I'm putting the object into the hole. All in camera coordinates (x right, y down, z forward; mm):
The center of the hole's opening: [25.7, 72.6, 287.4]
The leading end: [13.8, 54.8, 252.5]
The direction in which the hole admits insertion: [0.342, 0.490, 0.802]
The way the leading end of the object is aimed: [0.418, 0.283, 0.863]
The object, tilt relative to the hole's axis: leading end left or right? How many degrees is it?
Right, 5°
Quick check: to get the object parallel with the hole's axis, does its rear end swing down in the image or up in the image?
Up
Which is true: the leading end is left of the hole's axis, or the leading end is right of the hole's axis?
Right
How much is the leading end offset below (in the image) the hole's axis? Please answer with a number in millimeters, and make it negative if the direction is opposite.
+3.0
